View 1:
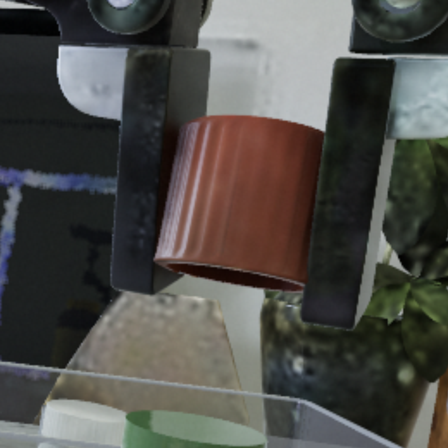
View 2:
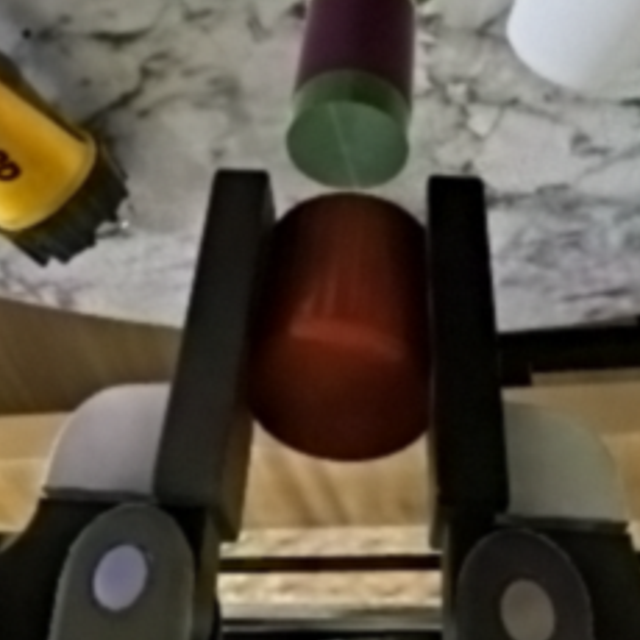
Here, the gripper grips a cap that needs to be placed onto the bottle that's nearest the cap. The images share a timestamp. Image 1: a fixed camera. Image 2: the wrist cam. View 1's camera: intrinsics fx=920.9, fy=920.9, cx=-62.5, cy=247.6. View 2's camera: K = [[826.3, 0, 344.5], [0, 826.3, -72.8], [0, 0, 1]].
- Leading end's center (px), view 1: [233, 277]
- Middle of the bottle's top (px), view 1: [195, 426]
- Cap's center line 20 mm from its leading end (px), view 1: [258, 147]
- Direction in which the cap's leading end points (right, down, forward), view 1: [-0.21, 0.98, -0.08]
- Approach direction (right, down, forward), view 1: [-0.12, 0.99, 0.04]
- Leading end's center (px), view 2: [350, 258]
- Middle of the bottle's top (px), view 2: [347, 148]
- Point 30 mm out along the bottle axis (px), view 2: [329, 313]
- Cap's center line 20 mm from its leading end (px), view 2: [341, 384]
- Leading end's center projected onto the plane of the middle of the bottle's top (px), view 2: [361, 140]
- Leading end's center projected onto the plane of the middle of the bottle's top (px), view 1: [214, 427]
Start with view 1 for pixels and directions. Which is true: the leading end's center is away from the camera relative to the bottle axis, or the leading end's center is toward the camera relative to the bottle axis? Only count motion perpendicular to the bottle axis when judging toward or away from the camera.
Away
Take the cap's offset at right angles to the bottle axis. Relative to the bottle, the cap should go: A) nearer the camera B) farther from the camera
A
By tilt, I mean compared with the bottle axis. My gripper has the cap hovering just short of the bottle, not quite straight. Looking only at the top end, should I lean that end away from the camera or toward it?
Toward the camera.
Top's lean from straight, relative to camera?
7.9° away from the camera.
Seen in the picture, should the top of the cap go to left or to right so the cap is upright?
left
